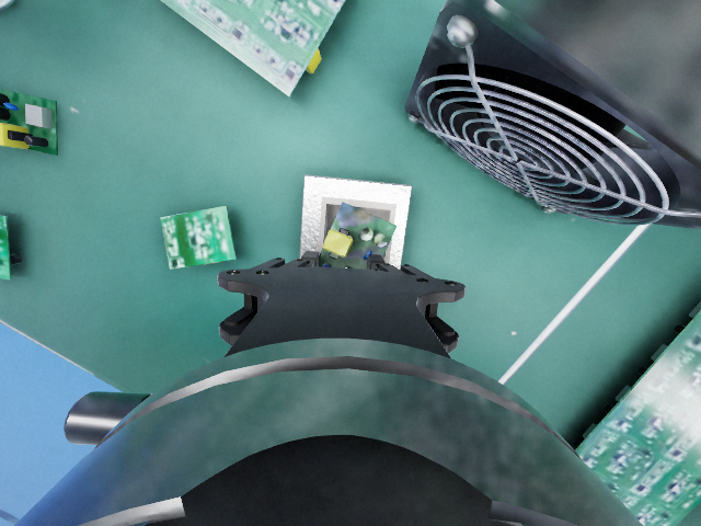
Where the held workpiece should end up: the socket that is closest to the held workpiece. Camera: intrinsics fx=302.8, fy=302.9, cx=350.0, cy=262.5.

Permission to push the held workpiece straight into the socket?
No. Tilt the held workpiece's back end 5° left and 6° down in the image, pivoting on its leading end. Roll it 18° counterclockwise, as seen from its back end. Then guide it straight in.

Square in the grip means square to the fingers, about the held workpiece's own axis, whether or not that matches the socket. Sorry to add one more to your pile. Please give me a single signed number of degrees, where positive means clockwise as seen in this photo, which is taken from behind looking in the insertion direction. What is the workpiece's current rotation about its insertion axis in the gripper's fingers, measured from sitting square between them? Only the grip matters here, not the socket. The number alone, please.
20

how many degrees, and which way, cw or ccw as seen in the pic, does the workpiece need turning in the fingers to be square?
20° ccw

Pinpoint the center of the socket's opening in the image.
x=354, y=248

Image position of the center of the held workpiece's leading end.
x=353, y=250

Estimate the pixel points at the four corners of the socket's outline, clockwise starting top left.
x=326, y=203, x=390, y=210, x=380, y=290, x=320, y=283

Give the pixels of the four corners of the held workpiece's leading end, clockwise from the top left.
x=342, y=201, x=396, y=225, x=365, y=297, x=311, y=274

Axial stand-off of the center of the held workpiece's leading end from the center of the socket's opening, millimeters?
Unclear from nearly end-on: about 0 to 16 mm. A look from the side would help.

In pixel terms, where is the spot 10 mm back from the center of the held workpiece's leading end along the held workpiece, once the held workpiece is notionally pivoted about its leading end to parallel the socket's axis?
x=352, y=253

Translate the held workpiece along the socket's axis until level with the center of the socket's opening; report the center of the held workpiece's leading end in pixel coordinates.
x=354, y=248

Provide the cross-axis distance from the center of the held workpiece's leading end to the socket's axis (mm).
0.2
